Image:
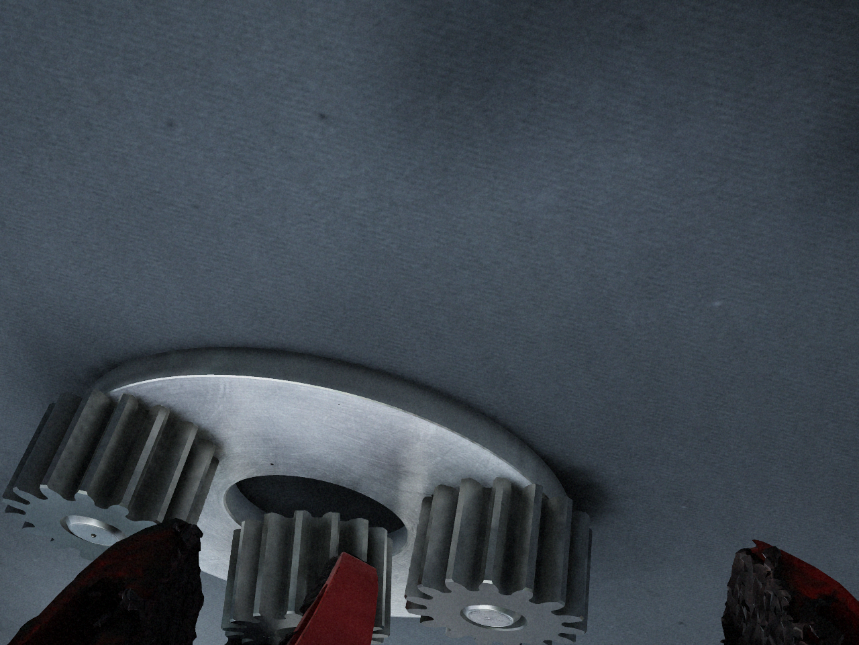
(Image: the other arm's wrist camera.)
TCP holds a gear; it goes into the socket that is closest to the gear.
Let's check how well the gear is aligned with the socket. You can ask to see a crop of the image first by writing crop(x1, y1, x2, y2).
crop(160, 335, 470, 645)
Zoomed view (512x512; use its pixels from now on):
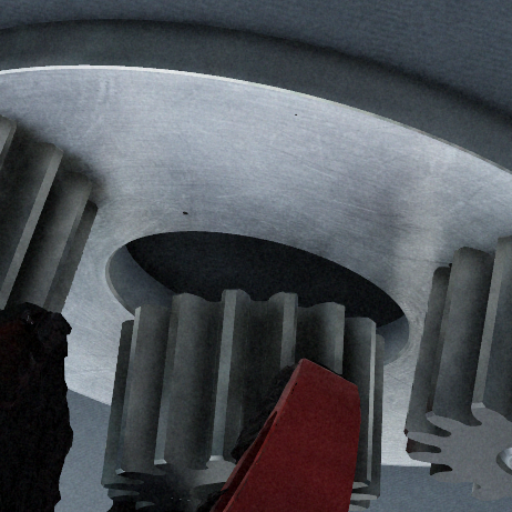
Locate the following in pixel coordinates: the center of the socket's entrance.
(258, 308)
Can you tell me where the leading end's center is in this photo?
(254, 334)
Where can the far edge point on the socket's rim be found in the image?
(243, 364)
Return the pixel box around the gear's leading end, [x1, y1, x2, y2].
[123, 288, 384, 374]
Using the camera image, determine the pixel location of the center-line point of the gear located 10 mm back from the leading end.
(249, 395)
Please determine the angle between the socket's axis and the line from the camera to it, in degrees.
67 degrees
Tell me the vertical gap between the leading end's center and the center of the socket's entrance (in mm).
5 mm
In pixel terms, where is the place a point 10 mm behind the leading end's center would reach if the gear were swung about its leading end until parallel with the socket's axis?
(238, 393)
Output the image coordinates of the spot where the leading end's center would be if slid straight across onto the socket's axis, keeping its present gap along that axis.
(251, 334)
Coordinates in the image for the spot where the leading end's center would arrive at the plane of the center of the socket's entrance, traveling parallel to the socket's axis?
(261, 308)
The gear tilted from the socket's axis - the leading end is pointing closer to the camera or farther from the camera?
Closer
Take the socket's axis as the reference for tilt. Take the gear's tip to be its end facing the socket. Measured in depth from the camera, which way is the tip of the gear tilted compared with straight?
Toward the camera
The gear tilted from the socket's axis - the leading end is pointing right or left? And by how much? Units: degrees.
Left, 10 degrees
